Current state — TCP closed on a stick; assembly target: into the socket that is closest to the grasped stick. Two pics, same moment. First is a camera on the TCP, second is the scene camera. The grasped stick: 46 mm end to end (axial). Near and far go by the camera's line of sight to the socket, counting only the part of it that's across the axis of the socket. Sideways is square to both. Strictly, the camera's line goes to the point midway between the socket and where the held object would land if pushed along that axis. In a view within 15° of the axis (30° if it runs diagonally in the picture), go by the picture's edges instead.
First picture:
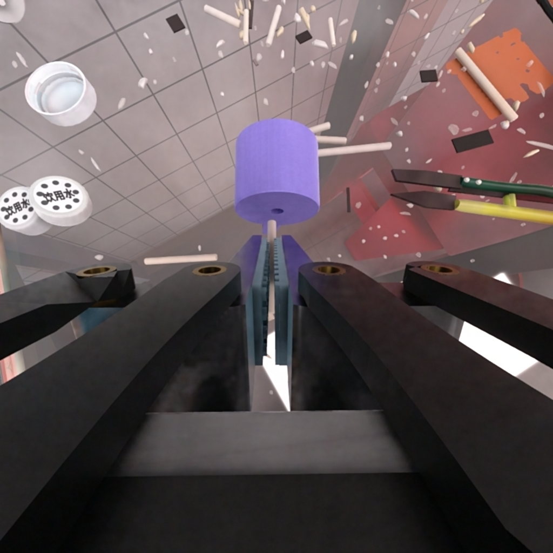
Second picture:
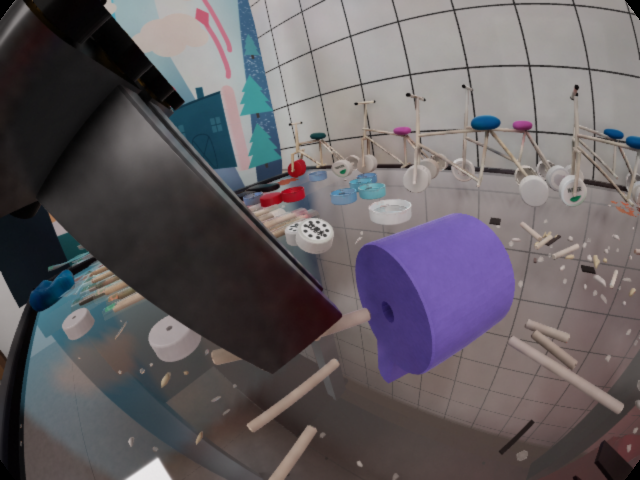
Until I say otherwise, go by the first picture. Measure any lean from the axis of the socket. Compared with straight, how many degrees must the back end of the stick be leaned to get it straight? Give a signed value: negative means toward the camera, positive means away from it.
+5°
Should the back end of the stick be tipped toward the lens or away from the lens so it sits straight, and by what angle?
Away from the lens, 5°
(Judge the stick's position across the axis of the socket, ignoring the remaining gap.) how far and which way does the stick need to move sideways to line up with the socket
2.6 mm right
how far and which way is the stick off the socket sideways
2.6 mm left
